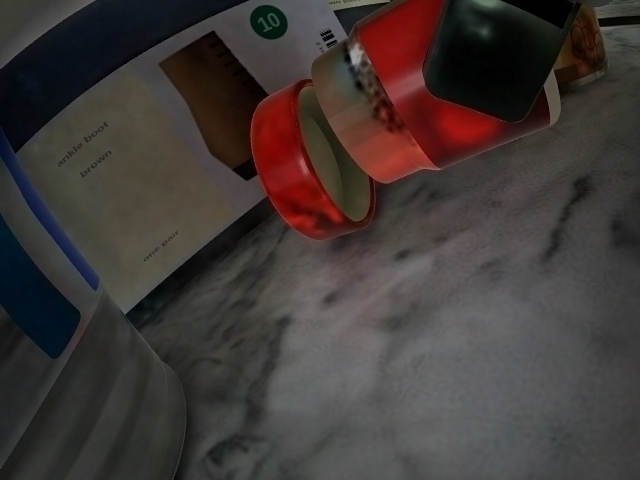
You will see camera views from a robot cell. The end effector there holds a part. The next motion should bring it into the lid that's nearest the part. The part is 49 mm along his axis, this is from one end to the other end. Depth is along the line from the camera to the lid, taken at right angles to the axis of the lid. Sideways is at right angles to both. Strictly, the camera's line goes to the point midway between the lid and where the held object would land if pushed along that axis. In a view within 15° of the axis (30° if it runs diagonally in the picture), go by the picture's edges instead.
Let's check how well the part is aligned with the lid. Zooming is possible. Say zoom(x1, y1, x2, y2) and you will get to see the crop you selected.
zoom(180, 0, 470, 290)
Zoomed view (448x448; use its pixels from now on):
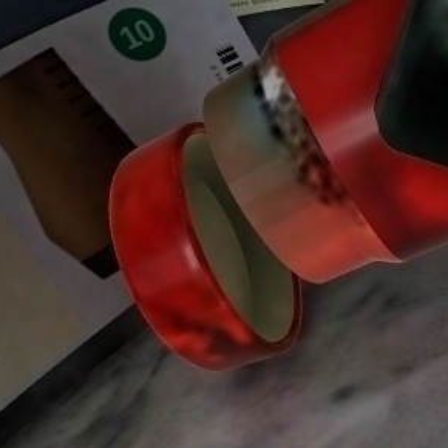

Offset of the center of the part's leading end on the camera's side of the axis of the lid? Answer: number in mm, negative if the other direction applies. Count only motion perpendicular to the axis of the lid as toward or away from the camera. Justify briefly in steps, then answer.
Leading end at (276, 180), lid at (249, 232)
Gap along the axis ≈ 6.4 mm
Pushed straight in, it lands at (245, 193)
Its miss has a component of 11.6 px away from the camera
Scale that way ≈ 1.89 px/mm
Offset = 11.6 / 1.89 = 6.1 mm
So: -6.1

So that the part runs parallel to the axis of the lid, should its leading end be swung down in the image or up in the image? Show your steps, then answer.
Leading end at (276, 180)
20 mm back along its center line: (373, 129)
If it were straight, that would be at (379, 141)
The difference has a component of 12.1 px up in the image
At about 5.85 px/mm, that's 12.1 / 5.85 = 2.1 mm
Its tail end leans asin(2.1 / 20) = 6° that way, so its leading end points down in the image
So: up

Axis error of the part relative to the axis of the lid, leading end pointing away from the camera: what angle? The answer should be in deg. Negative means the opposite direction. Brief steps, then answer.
If it were straight, the part would be seen about 74° from end-on
It's seen about 71° from end-on
Its tail end leans 74 - 71 = 3° towards the camera, so its leading end points away from the camera
So: 3

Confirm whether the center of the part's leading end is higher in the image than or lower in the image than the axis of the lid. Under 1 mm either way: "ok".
higher

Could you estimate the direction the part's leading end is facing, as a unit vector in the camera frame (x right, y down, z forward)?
[-0.77, 0.29, 0.57]

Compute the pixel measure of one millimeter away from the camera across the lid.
2.0

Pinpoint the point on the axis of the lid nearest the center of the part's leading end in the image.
(282, 219)
